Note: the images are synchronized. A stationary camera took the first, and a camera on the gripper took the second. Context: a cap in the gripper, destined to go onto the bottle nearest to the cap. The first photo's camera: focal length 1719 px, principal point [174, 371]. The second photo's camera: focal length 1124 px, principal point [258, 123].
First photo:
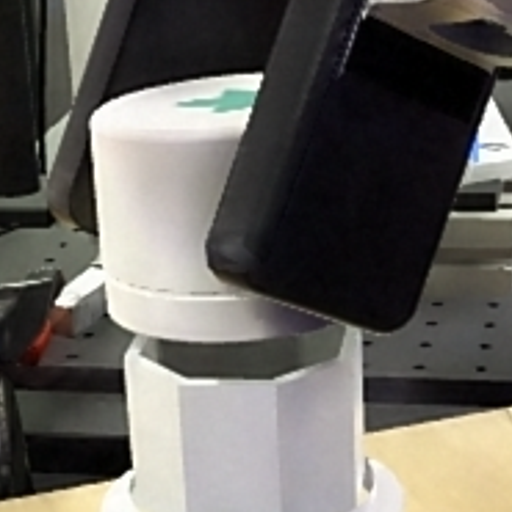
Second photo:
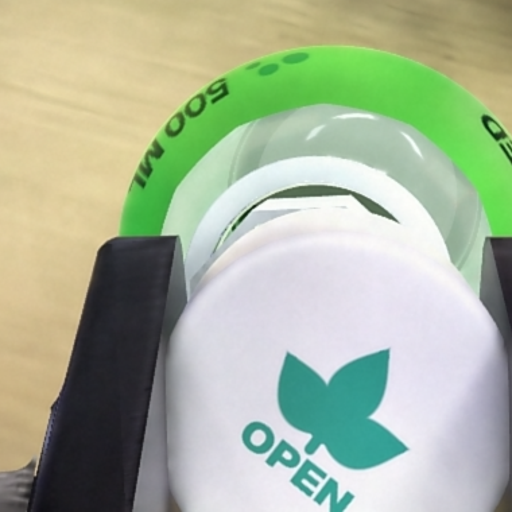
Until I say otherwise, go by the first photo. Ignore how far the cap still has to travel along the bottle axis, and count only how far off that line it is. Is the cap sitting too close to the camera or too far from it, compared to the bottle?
Too far
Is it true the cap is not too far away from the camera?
No
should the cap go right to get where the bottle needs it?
no
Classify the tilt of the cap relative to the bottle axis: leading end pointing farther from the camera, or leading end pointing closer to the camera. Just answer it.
closer
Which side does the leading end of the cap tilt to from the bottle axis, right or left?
right
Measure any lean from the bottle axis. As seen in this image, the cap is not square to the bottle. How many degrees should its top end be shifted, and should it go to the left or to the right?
2 degrees, to the right
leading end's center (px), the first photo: [251, 295]
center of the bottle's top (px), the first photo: [243, 340]
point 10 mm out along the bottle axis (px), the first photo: [238, 248]
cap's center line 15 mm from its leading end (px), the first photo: [239, 155]
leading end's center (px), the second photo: [331, 360]
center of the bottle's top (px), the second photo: [305, 322]
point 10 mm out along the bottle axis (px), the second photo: [298, 341]
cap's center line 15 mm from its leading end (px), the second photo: [333, 397]
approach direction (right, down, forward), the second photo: [0.11, 0.00, 0.99]
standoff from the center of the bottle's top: 3 mm
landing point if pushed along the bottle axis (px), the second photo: [333, 353]
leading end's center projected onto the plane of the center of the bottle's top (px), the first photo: [253, 326]
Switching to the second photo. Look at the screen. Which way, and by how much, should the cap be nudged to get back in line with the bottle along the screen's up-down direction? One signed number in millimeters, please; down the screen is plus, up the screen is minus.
-3 mm
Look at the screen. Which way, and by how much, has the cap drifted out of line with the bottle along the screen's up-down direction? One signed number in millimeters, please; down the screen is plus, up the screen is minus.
+3 mm
